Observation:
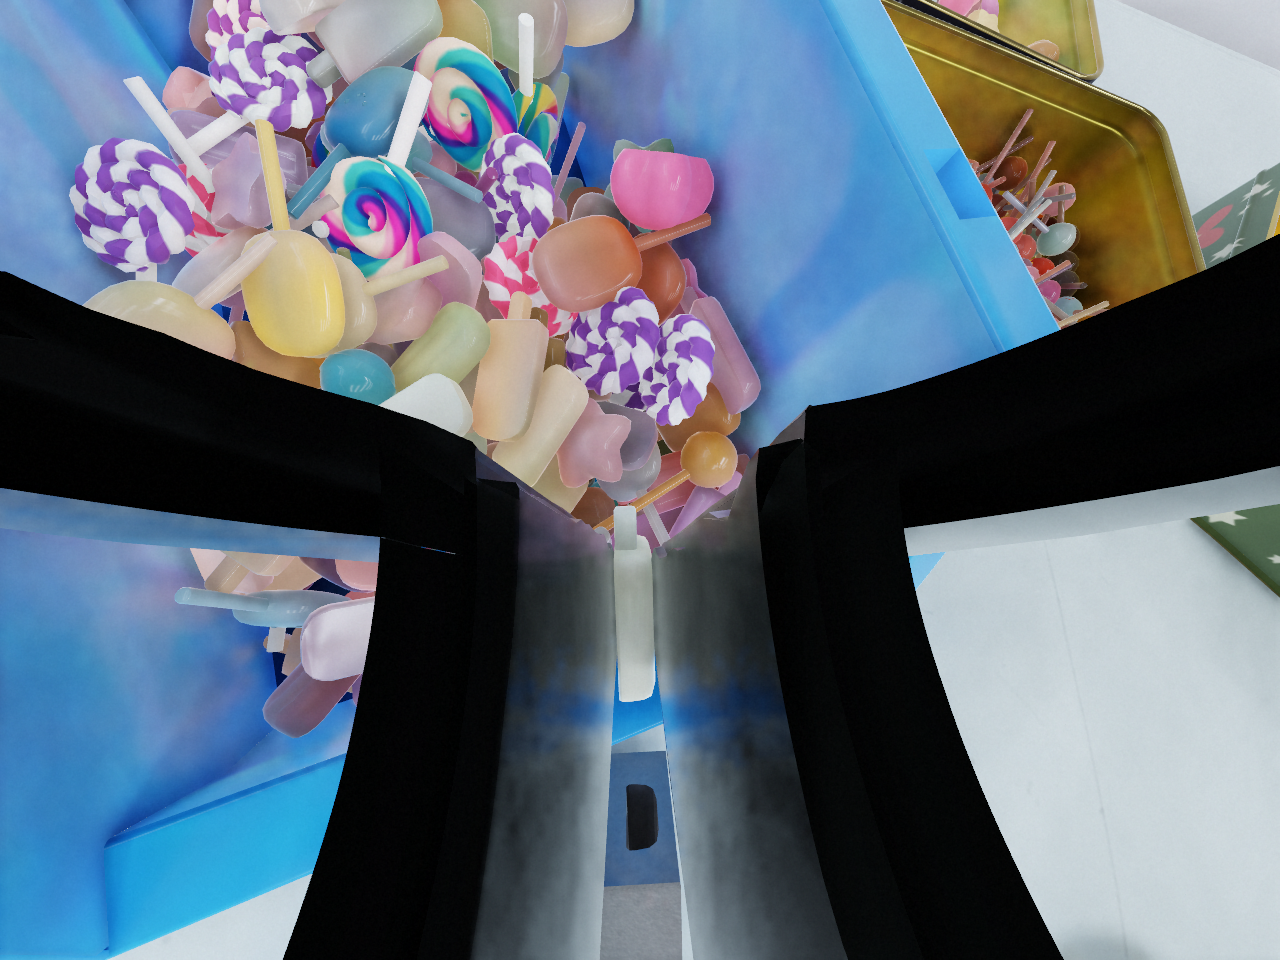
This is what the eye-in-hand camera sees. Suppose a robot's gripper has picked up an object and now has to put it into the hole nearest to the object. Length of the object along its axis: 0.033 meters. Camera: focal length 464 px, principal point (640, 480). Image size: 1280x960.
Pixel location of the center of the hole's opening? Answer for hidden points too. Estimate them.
(641, 814)

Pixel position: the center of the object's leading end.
(636, 685)

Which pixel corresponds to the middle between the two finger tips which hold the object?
(632, 540)

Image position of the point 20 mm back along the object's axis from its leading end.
(632, 580)

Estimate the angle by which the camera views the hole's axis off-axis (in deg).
42.2°

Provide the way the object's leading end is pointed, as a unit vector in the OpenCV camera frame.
[0.02, 0.97, 0.24]

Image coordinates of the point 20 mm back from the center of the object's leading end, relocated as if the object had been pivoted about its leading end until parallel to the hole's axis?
(631, 578)

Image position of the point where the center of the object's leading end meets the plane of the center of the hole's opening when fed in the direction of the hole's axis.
(643, 860)

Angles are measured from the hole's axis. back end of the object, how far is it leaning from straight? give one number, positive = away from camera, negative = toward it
-2.0°

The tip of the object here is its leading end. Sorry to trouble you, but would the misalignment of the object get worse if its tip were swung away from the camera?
Yes

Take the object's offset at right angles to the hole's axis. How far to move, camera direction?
9.7 mm away from the camera.

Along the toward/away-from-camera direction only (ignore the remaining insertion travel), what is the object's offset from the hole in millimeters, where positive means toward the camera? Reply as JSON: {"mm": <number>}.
{"mm": 9.7}
